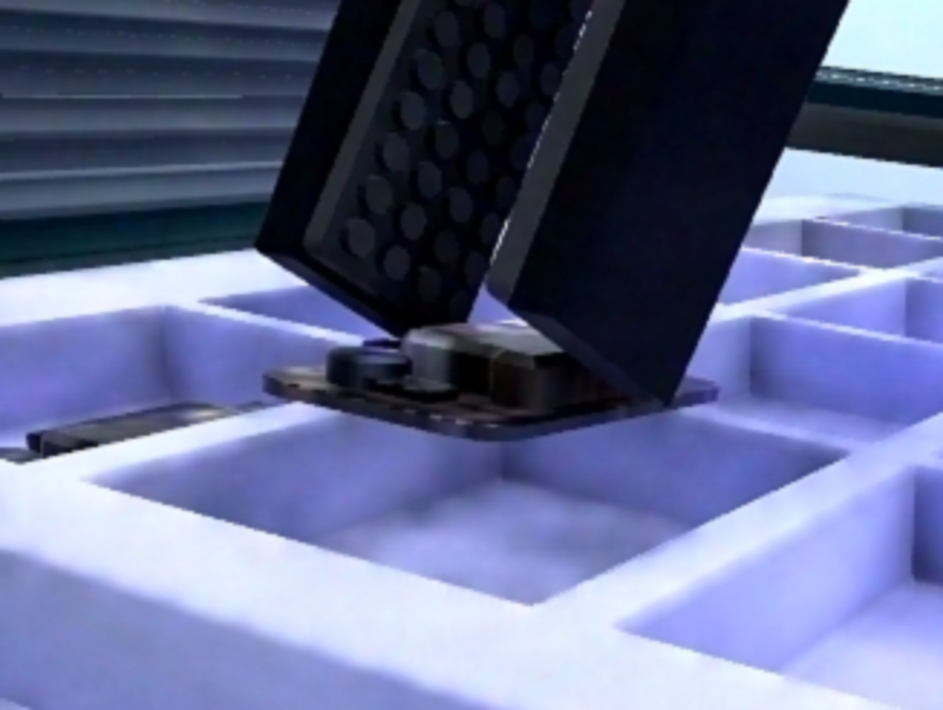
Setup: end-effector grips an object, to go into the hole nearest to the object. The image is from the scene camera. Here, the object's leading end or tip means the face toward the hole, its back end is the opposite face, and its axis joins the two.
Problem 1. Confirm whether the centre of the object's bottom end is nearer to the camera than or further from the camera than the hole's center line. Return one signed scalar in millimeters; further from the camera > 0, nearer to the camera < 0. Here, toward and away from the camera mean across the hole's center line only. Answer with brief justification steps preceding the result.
Leading end at (511, 393), hole at (510, 463)
Gap along the axis ≈ 6.8 mm
Pushed straight in, it lands at (511, 462)
Its miss has a component of 0.5 px further from the camera
Scale that way ≈ 2.95 px/mm
Offset = 0.5 / 2.95 = 0.2 mm
Answer: +0.2
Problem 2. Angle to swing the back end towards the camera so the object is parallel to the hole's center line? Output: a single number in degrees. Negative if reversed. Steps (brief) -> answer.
If it were straight, the object would be seen about 76° from end-on
It's seen about 80° from end-on
Its back end leans 80 - 76 = 4° further from the camera, so its leading end points nearer to the camera
Answer: +4
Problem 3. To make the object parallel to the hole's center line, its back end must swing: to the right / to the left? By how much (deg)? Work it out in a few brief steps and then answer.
Leading end at (511, 393)
10 mm back along its center line: (517, 287)
If it were straight, that would be at (511, 288)
The difference has a component of 5.5 px to the right
At about 11.17 px/mm, that's 5.5 / 11.17 = 0.5 mm
Its back end leans asin(0.5 / 10) = 3° that way, so its leading end points to the left
Answer: left, 3 degrees
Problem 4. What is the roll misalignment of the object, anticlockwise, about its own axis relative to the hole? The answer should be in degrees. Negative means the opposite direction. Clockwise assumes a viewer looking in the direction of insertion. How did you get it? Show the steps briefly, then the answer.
Across its leading end, its midline runs from (401, 369) to (629, 418)
Matched to the hole, that would run from (402, 369) to (628, 419)
So it's rolled about 1° anticlockwise
Answer: +1
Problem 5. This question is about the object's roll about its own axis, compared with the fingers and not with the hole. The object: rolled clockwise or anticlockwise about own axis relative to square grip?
anticlockwise
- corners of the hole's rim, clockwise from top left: (76, 477), (498, 375), (854, 451), (531, 603)
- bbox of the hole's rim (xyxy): [76, 375, 854, 603]
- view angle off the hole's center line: 73 degrees
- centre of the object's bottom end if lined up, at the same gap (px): (510, 394)
